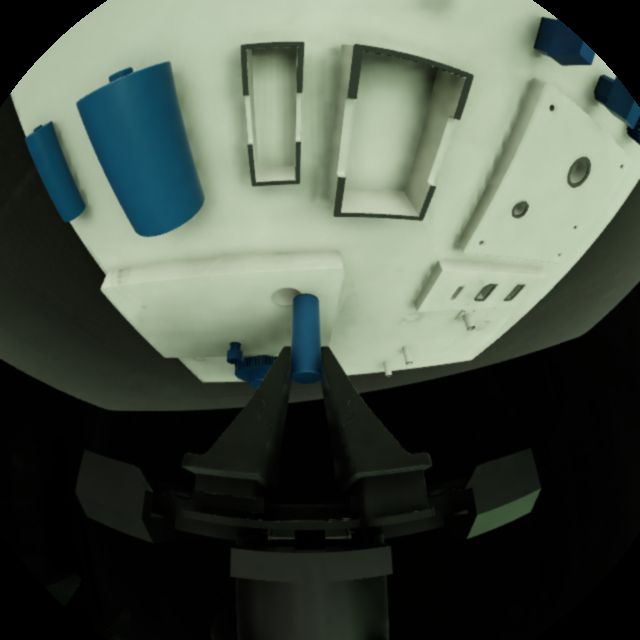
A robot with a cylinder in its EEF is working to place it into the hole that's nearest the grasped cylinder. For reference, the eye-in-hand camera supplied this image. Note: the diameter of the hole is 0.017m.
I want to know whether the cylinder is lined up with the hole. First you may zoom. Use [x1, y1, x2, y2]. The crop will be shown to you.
[220, 260, 370, 410]
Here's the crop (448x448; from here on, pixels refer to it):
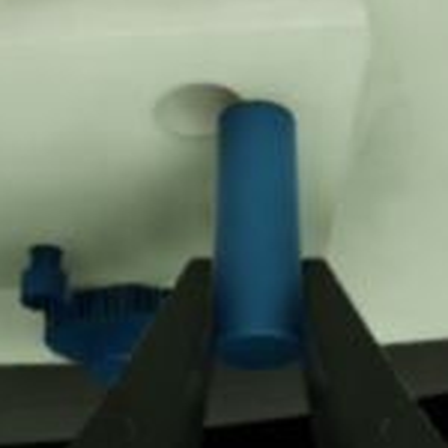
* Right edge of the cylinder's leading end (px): (296, 124)
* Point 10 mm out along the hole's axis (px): (202, 153)
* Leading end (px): (256, 124)
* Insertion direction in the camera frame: [-0.10, -0.86, 0.51]
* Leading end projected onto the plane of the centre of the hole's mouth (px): (256, 119)
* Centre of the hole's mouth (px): (200, 110)

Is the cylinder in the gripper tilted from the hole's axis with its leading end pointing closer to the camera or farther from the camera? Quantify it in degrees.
Farther, 5°

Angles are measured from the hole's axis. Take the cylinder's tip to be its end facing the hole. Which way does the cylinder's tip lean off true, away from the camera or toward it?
Away
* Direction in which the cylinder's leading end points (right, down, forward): [-0.03, -0.81, 0.59]

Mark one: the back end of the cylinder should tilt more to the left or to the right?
right

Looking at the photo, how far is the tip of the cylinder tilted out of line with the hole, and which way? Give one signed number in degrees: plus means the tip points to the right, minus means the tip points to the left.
4°
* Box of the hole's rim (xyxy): [157, 83, 244, 135]

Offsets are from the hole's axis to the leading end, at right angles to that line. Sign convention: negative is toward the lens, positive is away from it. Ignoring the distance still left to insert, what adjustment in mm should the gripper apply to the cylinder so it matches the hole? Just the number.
-4.1

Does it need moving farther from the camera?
No.
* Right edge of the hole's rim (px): (244, 108)
